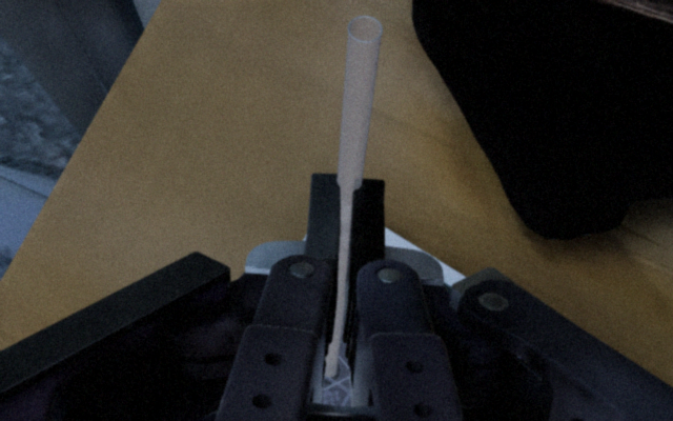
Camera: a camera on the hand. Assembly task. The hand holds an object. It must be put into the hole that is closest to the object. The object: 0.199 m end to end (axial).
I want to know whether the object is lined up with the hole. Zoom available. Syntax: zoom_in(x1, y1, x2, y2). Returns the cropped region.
zoom_in(280, 310, 390, 420)
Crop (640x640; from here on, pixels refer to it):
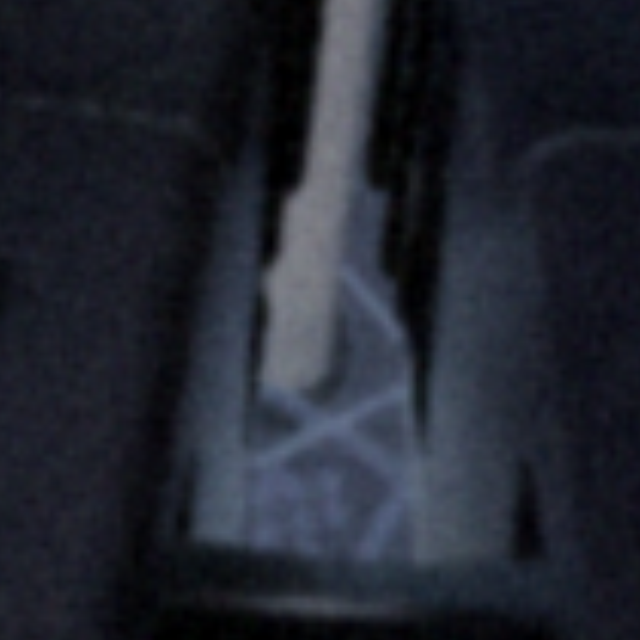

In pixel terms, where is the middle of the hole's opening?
[288, 332]

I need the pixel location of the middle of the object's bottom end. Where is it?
[290, 347]

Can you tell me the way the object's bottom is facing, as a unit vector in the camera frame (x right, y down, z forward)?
[-0.04, 0.48, 0.88]

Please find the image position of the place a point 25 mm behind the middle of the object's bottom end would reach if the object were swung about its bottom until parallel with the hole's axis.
[302, 325]

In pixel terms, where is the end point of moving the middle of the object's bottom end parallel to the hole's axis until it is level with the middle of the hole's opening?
[289, 348]

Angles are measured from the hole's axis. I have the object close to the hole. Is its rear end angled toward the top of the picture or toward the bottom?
Top

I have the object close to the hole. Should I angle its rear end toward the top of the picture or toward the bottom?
Bottom

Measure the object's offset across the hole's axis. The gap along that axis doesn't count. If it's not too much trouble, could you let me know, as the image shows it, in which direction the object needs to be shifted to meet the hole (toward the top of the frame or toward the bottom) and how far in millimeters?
Toward the top of the frame, 1.0 mm

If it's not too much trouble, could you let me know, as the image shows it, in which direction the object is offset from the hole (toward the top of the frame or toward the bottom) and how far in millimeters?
Toward the bottom of the frame, 1.0 mm
